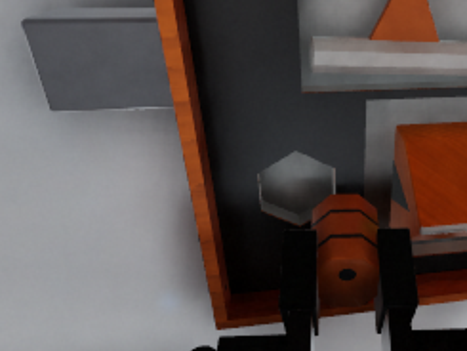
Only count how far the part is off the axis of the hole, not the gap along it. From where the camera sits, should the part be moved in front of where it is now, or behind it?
in front
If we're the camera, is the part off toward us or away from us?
away from us
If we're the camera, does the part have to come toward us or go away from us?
toward us
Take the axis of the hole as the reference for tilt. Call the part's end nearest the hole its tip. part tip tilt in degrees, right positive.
8
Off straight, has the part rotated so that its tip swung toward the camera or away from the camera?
Toward the camera
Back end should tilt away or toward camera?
toward
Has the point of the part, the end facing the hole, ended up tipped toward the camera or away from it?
Toward the camera
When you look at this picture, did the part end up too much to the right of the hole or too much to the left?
right
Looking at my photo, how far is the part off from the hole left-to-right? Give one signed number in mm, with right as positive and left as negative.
+9.5 mm
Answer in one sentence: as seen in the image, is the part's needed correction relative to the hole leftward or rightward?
Its needed correction is leftward.
